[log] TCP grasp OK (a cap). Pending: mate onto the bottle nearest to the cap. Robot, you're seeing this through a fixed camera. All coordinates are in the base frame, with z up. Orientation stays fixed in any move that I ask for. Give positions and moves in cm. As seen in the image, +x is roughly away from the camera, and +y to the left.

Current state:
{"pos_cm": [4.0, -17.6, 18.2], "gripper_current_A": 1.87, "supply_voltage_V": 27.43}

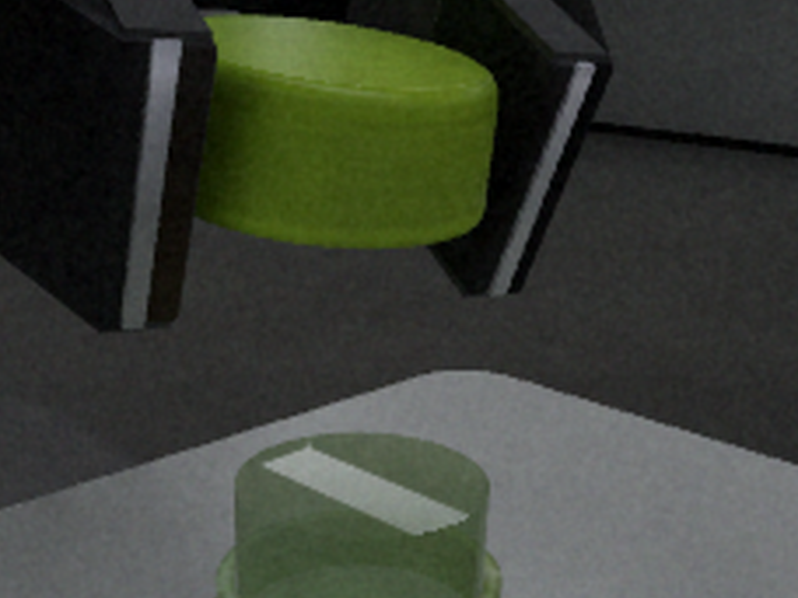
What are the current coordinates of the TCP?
[4.0, -17.6, 18.2]
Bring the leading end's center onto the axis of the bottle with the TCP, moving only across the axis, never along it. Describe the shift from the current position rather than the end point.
[0.0, -0.5, 0.0]
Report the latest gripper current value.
1.87 A
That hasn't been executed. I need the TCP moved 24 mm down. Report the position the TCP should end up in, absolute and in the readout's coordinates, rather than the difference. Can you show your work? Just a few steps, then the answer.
Now at [4.0, -17.6, 18.2]
Move by [0.0, 0.0, -2.4]
x: 4.0 + 0.0 = 4.0
y: -17.6 + 0.0 = -17.6
z: 18.2 - 2.4 = 15.8
Answer: [4.0, -17.6, 15.8]
